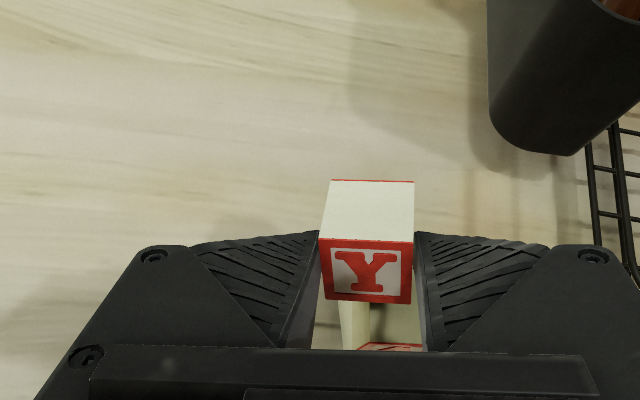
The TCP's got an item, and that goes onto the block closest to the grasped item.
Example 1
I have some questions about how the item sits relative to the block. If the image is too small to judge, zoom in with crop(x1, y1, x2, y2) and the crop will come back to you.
crop(240, 90, 550, 400)
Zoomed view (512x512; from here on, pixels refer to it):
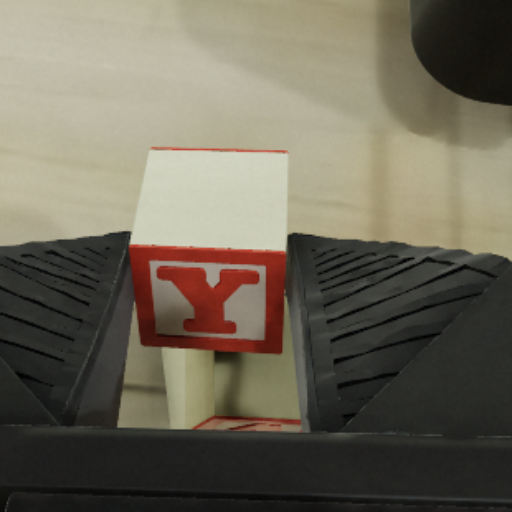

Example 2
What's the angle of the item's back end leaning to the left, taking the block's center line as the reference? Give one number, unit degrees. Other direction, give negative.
13

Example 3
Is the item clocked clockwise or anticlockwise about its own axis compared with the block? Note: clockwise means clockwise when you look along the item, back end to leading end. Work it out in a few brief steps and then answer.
Across its leading end, its midline runs from [149, 292] to [283, 299]
Matched to the block, that would run from [149, 299] to [283, 292]
So it's rolled about 8° clockwise
Answer: Clockwise

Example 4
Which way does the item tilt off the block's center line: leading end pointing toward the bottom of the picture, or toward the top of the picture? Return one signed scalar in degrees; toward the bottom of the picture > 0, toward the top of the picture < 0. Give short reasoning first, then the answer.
Leading end at [216, 296]
20 mm back along its center line: [213, 229]
If it were straight, that would be at [241, 269]
The difference has a component of 42.9 px toward the top of the picture
At about 4.76 px/mm, that's 42.9 / 4.76 = 9.0 mm
Its back end leans asin(9.0 / 20) = 27° that way, so its leading end points toward the bottom of the picture
Answer: 27

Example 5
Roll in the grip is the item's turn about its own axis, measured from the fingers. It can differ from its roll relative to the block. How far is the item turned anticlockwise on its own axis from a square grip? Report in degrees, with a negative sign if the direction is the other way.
-4

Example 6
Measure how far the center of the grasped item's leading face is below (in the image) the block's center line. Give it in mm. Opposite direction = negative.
-9.5

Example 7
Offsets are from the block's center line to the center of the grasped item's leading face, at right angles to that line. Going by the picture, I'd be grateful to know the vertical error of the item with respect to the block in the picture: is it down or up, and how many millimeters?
Up, 9.5 mm

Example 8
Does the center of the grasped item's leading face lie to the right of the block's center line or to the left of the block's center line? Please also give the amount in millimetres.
Left, 17.0 mm

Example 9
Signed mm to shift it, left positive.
-17.0 mm

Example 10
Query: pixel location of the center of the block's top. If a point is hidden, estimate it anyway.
[275, 354]

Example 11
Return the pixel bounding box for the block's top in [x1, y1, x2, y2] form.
[212, 286, 340, 425]

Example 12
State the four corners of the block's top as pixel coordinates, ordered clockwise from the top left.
[212, 286], [332, 295], [340, 425], [213, 419]

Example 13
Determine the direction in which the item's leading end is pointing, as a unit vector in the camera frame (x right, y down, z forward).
[0.08, 0.76, 0.65]

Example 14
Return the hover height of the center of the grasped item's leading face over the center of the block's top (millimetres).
13.0 mm

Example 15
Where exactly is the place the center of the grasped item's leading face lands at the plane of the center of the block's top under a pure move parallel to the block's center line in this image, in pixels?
[201, 311]
